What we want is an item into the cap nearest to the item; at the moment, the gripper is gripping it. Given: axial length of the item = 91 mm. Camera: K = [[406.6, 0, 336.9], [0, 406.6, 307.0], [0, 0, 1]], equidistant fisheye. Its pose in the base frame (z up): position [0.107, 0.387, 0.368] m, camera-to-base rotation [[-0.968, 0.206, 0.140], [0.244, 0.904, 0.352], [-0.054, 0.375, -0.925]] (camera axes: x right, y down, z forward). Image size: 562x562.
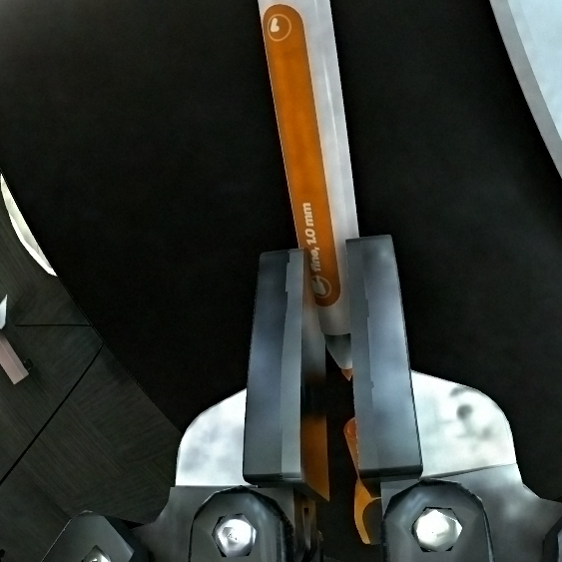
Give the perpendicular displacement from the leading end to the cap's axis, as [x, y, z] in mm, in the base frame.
[0.2, 0.0, -4.3]

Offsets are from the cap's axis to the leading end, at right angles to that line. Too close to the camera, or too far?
Too close.

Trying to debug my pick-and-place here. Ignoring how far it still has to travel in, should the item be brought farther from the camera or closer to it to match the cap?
Farther

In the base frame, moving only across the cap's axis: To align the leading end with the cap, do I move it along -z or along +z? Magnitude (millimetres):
4.3 mm -z

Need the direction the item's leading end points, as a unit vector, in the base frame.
[0.13, 0.98, -0.18]

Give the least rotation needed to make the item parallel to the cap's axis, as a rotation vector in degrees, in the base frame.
[10, 0, 7]

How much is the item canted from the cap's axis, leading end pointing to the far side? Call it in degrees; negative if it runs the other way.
11.3

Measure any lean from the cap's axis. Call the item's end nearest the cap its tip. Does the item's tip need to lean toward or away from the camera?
It needs to lean toward the camera.
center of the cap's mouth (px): (364, 425)
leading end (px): (349, 381)
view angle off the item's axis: 47.8°
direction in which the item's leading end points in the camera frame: [0.13, 0.84, 0.52]
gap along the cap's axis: 16.0 mm
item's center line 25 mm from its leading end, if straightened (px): (318, 271)
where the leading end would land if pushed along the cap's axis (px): (365, 437)
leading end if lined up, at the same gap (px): (349, 371)
